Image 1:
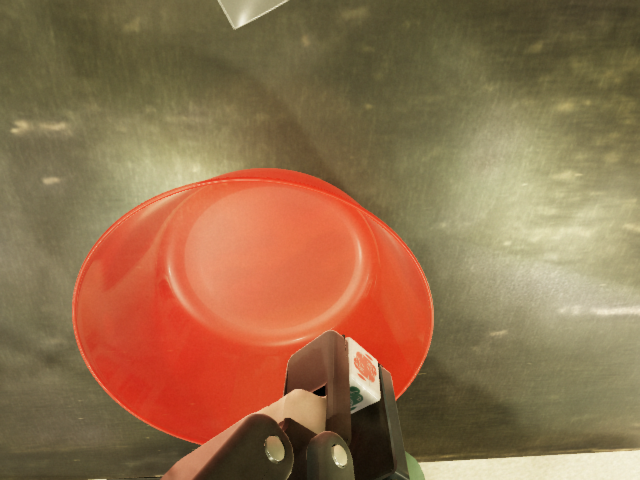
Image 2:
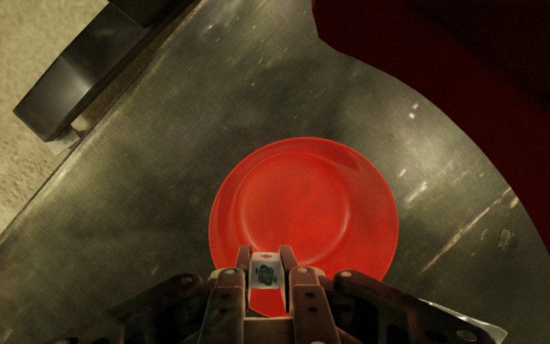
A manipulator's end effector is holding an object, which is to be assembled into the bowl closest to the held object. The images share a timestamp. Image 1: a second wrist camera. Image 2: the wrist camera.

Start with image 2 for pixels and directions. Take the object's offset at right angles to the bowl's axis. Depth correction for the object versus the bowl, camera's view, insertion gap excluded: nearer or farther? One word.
nearer
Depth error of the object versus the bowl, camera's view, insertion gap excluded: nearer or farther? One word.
farther
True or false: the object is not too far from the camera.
False
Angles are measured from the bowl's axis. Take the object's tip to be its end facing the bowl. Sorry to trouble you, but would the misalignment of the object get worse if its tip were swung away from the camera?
Yes
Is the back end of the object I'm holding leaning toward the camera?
Yes.
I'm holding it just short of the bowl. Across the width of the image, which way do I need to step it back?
To the right.
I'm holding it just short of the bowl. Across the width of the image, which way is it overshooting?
To the left.
